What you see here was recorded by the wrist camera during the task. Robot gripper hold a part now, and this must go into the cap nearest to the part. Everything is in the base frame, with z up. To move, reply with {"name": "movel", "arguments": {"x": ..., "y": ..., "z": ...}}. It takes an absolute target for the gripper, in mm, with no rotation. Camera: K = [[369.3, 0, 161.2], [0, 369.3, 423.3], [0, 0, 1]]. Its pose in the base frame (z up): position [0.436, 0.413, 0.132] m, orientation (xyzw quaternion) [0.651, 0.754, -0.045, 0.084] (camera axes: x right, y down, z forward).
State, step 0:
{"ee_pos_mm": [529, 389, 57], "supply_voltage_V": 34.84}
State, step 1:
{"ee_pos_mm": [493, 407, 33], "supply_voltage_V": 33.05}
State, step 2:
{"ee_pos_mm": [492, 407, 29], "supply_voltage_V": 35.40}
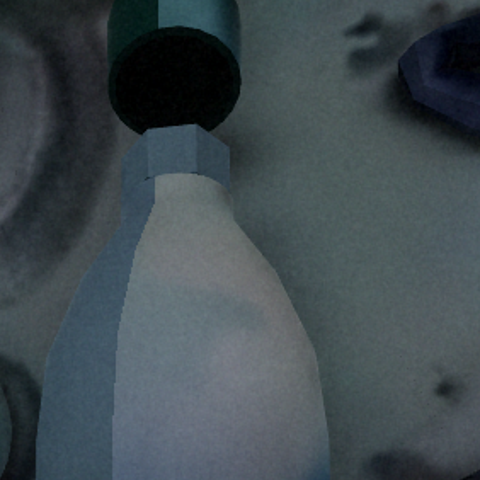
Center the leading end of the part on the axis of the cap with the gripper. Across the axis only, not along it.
{"name": "movel", "arguments": {"x": 492, "y": 407, "z": 29}}
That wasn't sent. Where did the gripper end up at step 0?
[529, 389, 57]
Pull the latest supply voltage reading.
35.40 V
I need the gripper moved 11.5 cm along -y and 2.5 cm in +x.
{"name": "movel", "arguments": {"x": 517, "y": 292, "z": 29}}
